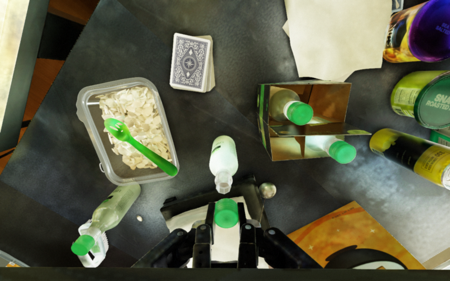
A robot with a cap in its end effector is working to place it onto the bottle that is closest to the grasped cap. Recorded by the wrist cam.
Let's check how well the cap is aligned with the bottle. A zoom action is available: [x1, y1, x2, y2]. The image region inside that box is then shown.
[180, 150, 280, 250]
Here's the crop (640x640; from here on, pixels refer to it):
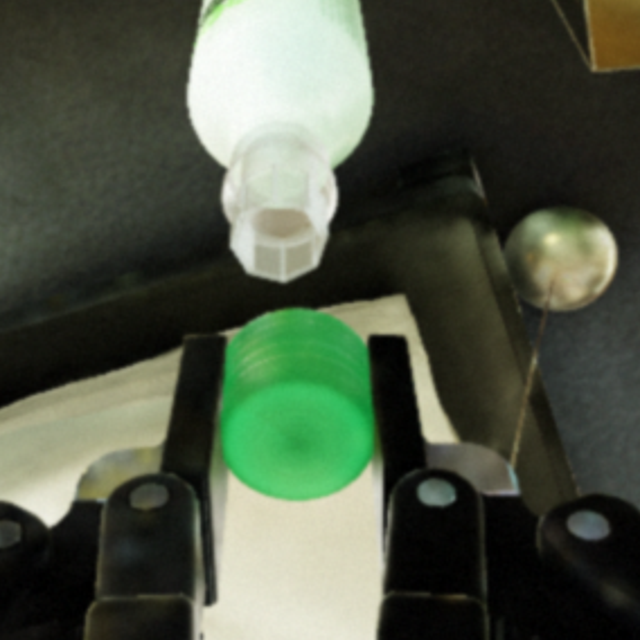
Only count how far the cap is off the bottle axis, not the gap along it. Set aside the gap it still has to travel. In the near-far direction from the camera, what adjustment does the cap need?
Move it farther from the camera.
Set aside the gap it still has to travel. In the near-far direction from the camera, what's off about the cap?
It's too near the camera.
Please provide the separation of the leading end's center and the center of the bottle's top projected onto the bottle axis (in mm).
45.7 mm
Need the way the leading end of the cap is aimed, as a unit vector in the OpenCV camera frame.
[0.01, -0.33, 0.95]
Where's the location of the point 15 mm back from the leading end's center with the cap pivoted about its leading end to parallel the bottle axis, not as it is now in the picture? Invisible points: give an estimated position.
(298,428)
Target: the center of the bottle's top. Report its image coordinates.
(279,241)
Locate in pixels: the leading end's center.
(297,365)
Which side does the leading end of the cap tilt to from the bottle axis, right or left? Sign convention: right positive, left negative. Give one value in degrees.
1
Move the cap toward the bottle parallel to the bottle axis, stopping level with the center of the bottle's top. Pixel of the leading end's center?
(295,217)
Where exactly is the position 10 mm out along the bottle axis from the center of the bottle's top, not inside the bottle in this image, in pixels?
(278,269)
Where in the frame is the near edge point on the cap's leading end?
(297,303)
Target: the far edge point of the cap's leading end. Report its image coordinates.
(297,425)
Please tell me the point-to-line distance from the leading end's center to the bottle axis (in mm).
6.4 mm
